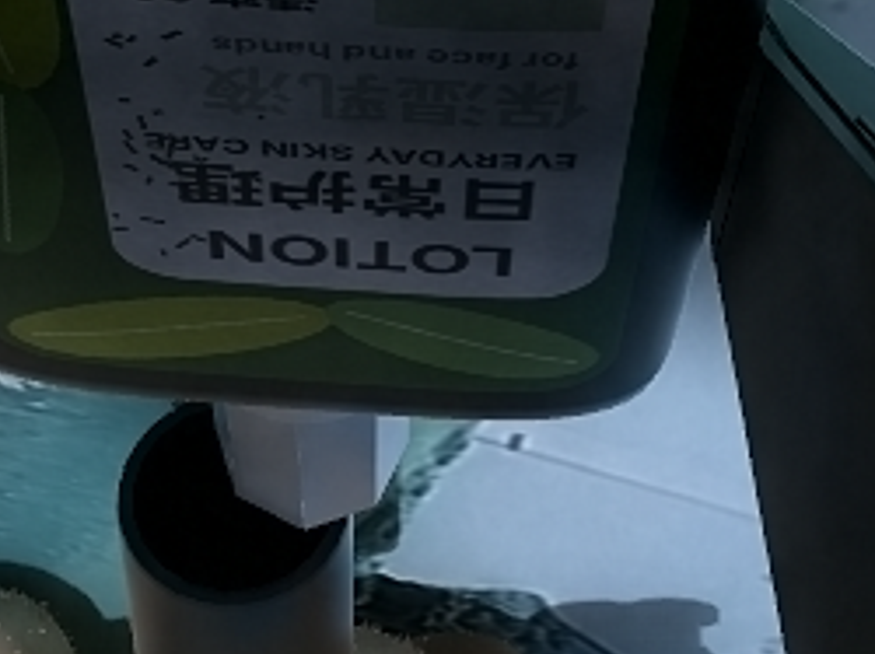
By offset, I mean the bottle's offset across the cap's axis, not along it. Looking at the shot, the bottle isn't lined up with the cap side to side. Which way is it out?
Right
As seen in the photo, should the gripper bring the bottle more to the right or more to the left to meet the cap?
It should bring it more to the left.
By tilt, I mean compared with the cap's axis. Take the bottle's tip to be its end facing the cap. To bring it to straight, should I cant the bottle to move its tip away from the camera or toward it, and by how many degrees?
Tip toward the camera, 9°
